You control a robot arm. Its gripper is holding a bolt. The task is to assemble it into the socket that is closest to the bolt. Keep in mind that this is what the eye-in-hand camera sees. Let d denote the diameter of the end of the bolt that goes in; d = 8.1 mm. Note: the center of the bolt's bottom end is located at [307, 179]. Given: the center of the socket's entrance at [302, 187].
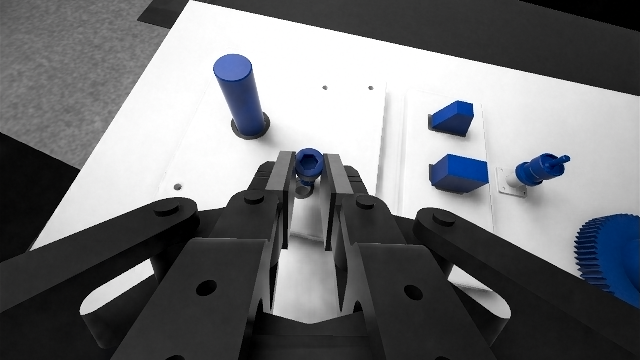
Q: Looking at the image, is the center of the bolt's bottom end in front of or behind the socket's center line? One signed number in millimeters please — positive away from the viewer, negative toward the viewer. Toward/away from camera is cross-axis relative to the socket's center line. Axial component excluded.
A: +4.1
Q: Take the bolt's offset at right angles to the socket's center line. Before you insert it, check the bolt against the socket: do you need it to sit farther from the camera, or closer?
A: Closer
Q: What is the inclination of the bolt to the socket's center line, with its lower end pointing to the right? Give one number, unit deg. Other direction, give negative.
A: 0
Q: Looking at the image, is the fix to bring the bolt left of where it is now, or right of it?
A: The fix is to bring it left.
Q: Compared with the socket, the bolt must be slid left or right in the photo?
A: Left
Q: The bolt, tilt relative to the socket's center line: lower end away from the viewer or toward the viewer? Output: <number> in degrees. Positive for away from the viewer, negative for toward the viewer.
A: +7
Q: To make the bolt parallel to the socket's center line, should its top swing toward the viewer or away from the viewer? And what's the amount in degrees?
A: away, 7°
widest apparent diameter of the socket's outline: 17 px
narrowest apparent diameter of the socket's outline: 16 px
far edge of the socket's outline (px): [302, 179]
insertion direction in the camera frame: [-0.09, 0.37, 0.93]
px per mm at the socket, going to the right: 1.9
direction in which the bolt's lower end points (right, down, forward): [-0.07, 0.25, 0.97]
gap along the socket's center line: 1.9 mm
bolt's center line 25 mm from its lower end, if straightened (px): [309, 157]
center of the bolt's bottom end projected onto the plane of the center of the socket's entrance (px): [307, 180]
